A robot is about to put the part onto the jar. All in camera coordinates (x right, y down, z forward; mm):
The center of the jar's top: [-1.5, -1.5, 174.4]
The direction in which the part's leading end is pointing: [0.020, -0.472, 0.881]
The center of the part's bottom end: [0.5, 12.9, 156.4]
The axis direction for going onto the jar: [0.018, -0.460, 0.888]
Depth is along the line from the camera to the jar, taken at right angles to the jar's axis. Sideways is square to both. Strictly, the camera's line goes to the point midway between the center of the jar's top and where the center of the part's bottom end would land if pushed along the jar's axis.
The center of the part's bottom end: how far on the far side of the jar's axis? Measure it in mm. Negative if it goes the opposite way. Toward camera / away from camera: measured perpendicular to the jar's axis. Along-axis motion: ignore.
4
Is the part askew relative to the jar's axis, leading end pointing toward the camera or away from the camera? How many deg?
1 deg toward
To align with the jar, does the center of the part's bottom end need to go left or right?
left
